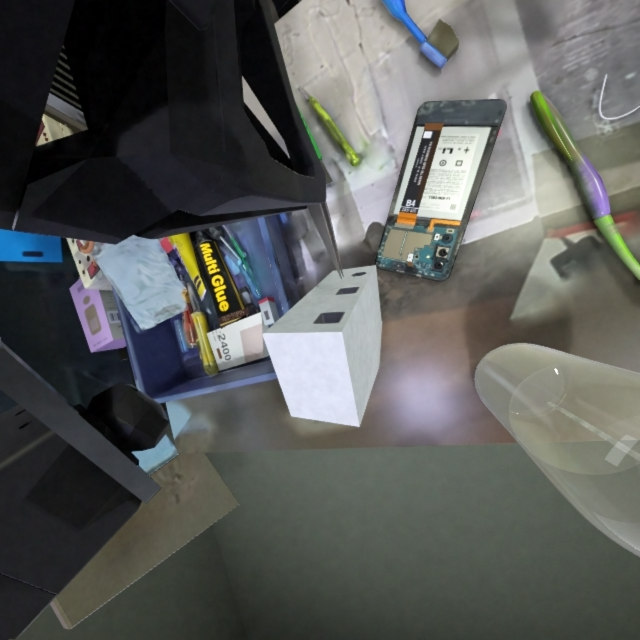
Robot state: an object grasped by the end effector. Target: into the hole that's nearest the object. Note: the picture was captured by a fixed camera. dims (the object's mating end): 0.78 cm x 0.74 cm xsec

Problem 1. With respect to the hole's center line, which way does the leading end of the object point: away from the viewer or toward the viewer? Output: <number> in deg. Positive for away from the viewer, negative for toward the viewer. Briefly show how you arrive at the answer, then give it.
If it were straight, the object would be seen about 76° from end-on
It's seen about 62° from end-on
Its back end leans 76 - 62 = 14° toward the viewer, so its leading end points away from the viewer
Answer: 14
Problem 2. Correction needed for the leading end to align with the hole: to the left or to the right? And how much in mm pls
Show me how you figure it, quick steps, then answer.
Leading end at [342, 278], hole at [347, 290]
Gap along the axis ≈ 9.8 mm
Pushed straight in, it lands at [344, 291]
Its miss has a component of 3.0 px to the left
Scale that way ≈ 1.45 px/mm
Offset = 3.0 / 1.45 = 2.1 mm
Answer: Right, 2.1 mm
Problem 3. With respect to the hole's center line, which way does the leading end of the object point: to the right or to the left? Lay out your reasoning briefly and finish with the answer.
Leading end at [342, 278]
30 mm back along its center line: [327, 235]
If it were straight, that would be at [334, 231]
The difference has a component of 7.4 px to the left
At about 1.66 px/mm, that's 7.4 / 1.66 = 4.5 mm
Its back end leans asin(4.5 / 30) = 9° that way, so its leading end points to the right
Answer: Right
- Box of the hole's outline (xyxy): [336, 286, 358, 294]
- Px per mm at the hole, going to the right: 1.4
